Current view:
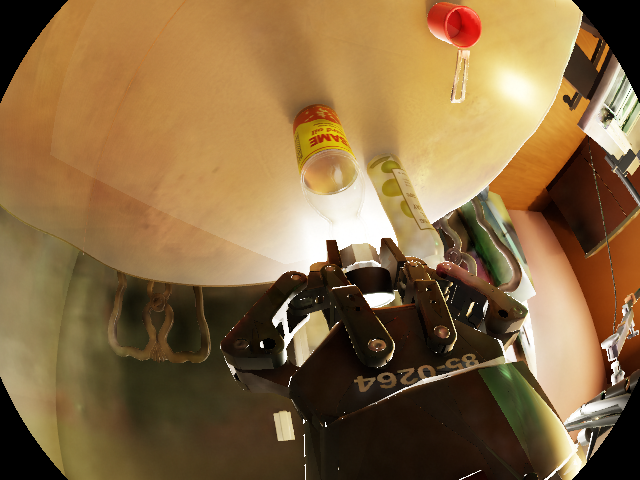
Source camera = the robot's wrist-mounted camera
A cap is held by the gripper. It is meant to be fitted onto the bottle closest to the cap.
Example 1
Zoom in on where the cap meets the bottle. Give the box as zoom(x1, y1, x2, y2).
zoom(290, 230, 390, 330)
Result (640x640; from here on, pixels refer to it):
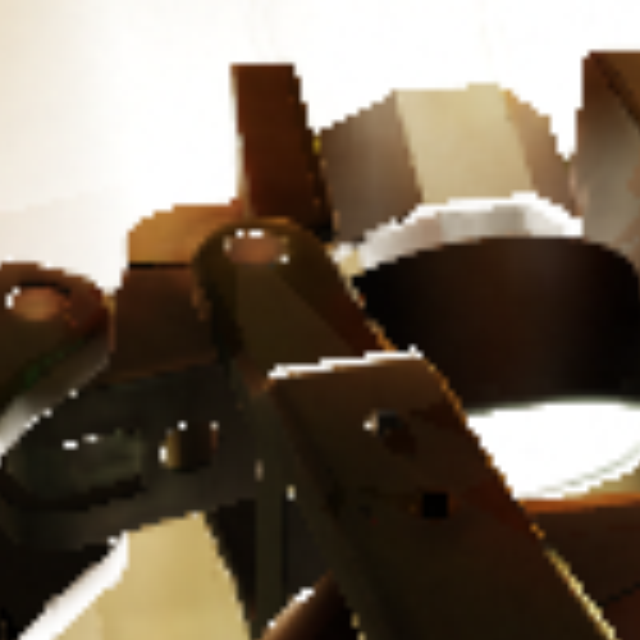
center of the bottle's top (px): (447, 263)
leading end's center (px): (470, 307)
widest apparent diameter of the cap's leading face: 343 px
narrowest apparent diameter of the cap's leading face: 131 px
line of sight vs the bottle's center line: 66.6°
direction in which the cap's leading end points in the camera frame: [-0.07, -0.84, 0.54]
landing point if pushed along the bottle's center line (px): (452, 238)
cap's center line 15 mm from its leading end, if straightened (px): (505, 444)

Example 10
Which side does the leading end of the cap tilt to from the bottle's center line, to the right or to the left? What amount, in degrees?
right, 5.1°

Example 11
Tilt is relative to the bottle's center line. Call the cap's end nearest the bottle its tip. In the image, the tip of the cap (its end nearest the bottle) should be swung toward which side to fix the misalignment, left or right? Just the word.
left

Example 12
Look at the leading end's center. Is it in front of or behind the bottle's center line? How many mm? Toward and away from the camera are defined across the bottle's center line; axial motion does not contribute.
in front, 6.0 mm
